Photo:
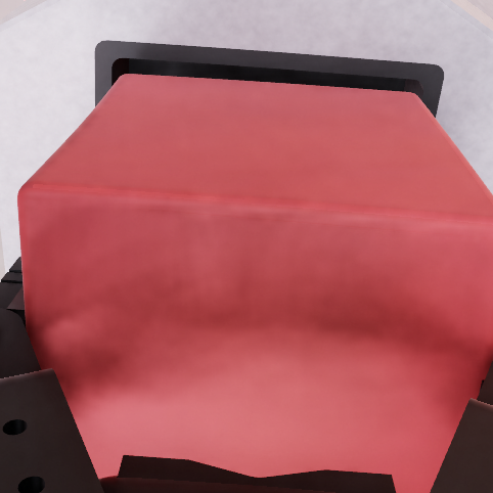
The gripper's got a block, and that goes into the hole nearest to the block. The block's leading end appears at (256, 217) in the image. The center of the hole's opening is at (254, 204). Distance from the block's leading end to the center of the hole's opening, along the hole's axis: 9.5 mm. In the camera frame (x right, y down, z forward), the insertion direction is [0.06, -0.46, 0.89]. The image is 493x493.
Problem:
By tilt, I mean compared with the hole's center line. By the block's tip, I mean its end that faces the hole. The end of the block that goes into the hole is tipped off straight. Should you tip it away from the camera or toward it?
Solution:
toward
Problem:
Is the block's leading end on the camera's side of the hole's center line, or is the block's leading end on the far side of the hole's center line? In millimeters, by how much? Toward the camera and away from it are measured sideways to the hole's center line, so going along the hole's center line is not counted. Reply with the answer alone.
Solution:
1.8 mm to the camera's side
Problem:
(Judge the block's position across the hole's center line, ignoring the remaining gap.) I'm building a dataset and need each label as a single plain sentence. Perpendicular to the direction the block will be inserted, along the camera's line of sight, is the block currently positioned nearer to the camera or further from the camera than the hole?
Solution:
It is positioned nearer to the camera.
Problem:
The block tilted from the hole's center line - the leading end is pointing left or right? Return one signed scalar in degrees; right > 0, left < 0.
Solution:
-1
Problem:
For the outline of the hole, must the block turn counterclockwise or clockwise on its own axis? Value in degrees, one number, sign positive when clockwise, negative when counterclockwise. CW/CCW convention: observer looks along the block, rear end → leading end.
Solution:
0
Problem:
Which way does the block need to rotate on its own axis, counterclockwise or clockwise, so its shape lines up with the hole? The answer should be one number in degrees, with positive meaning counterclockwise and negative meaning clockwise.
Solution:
0
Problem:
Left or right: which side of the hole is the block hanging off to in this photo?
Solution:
right
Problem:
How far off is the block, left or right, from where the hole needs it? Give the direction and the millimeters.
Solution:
0.7 mm right
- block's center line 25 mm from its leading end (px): (255, 266)
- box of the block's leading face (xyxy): [115, 70, 419, 346]
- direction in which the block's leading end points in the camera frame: [0.04, -0.36, 0.93]
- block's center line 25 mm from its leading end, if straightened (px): (252, 277)
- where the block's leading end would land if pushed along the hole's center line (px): (257, 199)
